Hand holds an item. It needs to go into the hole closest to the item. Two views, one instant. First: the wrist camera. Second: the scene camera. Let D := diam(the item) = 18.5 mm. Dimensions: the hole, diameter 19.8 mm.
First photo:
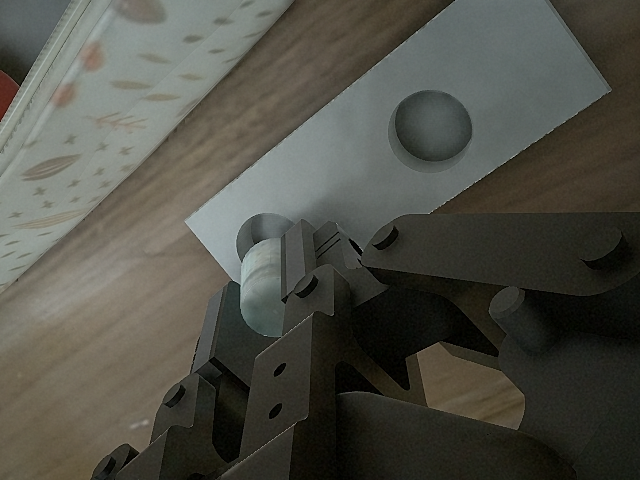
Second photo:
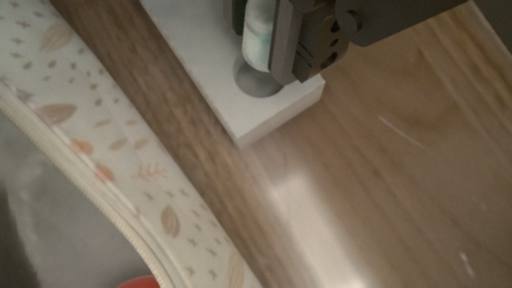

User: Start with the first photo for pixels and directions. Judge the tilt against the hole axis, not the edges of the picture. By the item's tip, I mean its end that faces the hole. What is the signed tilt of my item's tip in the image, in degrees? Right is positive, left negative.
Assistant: -16°
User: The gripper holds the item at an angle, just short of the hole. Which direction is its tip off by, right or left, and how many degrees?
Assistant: Left, 16 degrees
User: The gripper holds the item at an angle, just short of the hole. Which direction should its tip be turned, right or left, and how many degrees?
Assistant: Right, 16 degrees
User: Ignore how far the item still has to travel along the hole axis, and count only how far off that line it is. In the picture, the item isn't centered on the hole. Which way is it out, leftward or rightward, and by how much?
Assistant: Rightward, 4.4 mm
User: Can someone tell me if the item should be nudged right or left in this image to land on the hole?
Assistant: It should be nudged left.
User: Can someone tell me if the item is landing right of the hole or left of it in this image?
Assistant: It's landing right of it.
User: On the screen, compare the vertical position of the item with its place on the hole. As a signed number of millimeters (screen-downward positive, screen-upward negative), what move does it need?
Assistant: -2.7 mm
